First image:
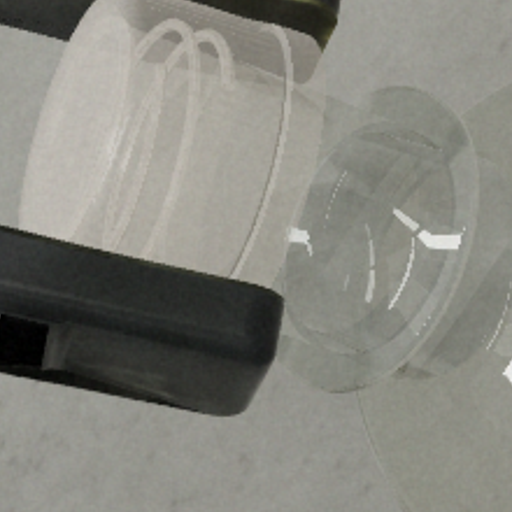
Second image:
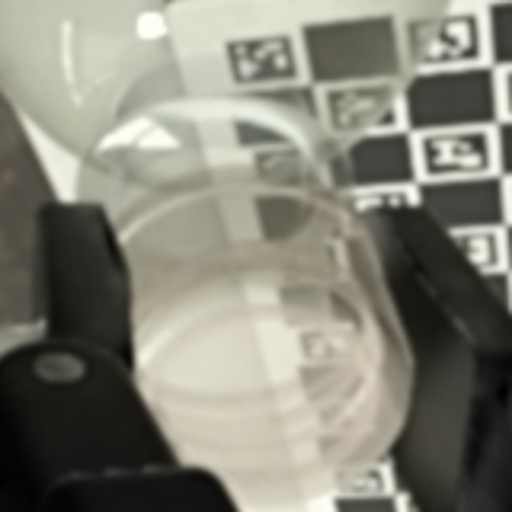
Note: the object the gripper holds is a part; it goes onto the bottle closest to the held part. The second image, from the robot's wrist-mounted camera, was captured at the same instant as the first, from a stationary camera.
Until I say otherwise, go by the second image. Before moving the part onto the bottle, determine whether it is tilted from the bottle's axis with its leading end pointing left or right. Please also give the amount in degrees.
left, 6°

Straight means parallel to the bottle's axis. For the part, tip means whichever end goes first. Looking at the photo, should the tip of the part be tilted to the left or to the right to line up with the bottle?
To the right.

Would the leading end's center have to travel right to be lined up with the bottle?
no

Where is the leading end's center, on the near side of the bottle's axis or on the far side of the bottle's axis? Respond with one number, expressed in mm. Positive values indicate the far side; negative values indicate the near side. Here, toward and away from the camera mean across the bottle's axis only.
-0.6

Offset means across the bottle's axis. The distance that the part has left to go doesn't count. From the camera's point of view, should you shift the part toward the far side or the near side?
The far side

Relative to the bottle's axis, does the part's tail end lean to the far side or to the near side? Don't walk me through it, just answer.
near side
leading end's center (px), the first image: (258, 187)
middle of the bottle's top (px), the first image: (349, 232)
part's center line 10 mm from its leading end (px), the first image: (163, 158)
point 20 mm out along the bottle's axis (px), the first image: (190, 172)
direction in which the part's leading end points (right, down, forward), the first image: [0.92, 0.26, 0.28]
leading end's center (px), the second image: (231, 283)
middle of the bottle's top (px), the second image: (213, 206)
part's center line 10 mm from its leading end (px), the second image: (245, 344)
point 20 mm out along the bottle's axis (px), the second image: (221, 358)
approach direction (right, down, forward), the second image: [0.06, -0.75, 0.66]
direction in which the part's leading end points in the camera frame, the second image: [-0.01, -0.52, 0.85]
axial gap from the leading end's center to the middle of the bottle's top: 11.1 mm
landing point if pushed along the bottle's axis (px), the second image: (226, 202)
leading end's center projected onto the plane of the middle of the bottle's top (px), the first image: (345, 220)
